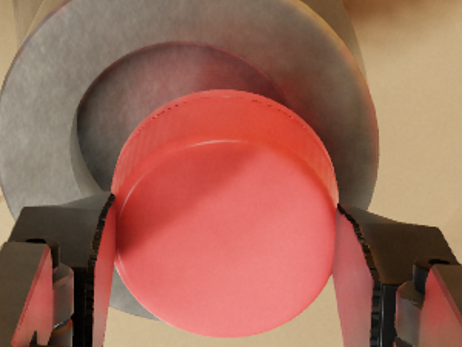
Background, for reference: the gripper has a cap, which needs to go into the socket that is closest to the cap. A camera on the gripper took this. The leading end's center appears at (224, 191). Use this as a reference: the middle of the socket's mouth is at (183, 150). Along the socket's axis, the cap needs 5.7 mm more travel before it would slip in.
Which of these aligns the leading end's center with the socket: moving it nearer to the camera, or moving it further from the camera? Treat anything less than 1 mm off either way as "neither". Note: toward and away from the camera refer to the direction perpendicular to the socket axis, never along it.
nearer

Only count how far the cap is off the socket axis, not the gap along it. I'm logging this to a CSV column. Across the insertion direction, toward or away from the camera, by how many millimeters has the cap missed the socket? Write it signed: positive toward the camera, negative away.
-4.7

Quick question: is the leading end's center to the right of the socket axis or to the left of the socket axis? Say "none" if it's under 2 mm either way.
right

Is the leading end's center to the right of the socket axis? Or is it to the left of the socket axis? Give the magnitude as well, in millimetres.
right, 7.8 mm
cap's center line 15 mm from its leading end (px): (223, 233)
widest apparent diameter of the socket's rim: 231 px
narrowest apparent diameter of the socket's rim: 212 px
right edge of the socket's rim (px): (299, 161)
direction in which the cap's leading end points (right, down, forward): [0.08, -0.28, 0.96]
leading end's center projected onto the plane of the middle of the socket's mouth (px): (224, 178)
